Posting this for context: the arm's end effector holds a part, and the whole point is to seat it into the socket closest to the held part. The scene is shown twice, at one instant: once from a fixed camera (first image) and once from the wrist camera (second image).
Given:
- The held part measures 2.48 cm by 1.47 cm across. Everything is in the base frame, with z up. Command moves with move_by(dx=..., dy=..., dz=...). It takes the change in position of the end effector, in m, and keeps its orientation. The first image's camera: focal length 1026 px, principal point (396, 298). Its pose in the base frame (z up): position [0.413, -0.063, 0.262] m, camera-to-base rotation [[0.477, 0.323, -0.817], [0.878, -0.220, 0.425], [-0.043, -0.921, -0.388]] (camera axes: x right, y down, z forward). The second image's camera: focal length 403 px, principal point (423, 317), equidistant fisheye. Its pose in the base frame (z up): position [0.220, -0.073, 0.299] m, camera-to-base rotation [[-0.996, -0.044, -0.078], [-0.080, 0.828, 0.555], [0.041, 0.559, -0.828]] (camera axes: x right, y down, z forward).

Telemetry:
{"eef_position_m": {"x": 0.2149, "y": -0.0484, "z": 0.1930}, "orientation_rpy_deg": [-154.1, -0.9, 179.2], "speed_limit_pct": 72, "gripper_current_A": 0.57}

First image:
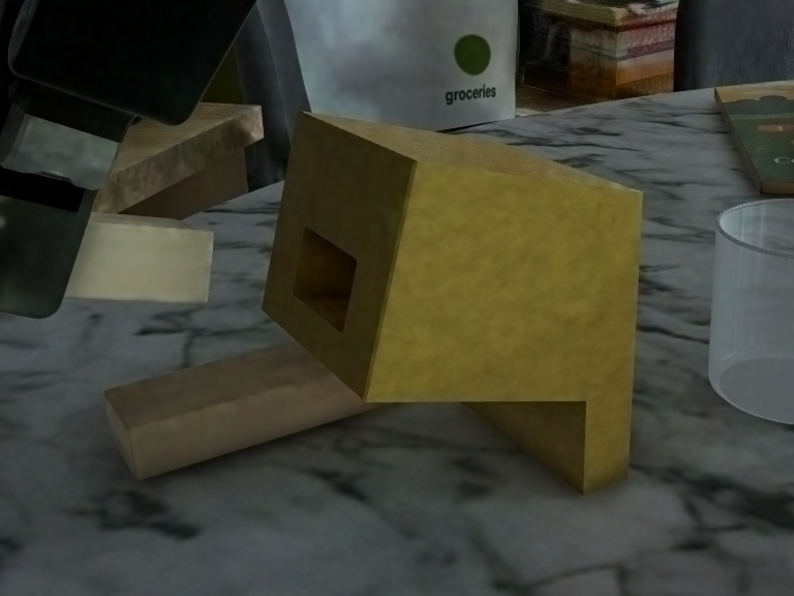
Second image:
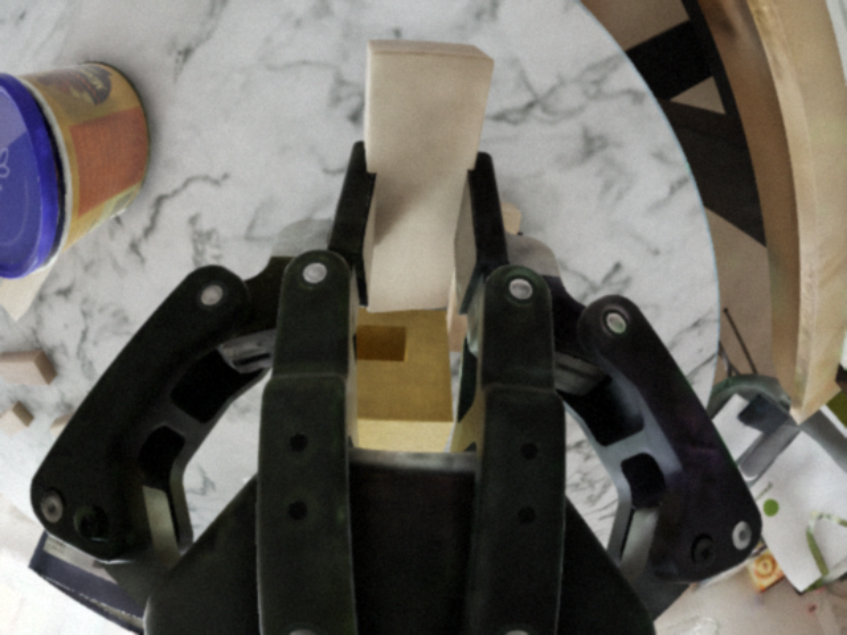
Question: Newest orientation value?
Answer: [-154.1, -0.9, 179.2]
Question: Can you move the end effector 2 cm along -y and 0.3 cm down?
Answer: move_by(dx=0.0000, dy=-0.0200, dz=-0.0030)
